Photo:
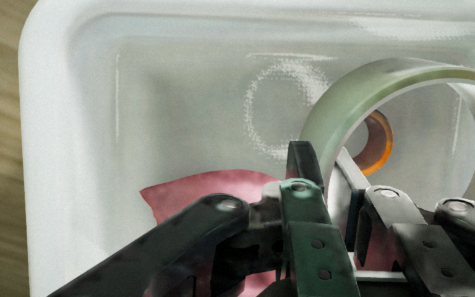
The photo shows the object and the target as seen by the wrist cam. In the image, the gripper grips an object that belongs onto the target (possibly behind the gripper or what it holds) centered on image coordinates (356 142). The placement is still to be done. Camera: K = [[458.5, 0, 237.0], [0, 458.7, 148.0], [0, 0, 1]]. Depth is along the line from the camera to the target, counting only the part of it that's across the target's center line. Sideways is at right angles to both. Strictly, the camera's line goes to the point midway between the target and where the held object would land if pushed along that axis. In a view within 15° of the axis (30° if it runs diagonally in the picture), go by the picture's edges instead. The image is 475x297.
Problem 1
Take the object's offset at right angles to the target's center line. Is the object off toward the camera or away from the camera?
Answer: toward the camera

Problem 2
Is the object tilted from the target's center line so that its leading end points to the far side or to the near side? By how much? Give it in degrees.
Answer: 4.1° to the far side

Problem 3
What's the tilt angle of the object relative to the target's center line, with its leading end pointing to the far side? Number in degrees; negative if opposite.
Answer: 4.1

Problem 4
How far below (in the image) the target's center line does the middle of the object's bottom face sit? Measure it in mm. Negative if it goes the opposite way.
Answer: -1
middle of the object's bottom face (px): [392, 158]
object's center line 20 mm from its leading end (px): [409, 172]
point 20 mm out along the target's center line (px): [369, 148]
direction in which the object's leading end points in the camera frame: [-0.01, -0.26, 0.96]
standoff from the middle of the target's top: 70 mm
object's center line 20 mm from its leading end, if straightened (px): [415, 168]
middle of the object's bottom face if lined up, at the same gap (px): [414, 169]
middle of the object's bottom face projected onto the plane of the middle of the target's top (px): [338, 132]
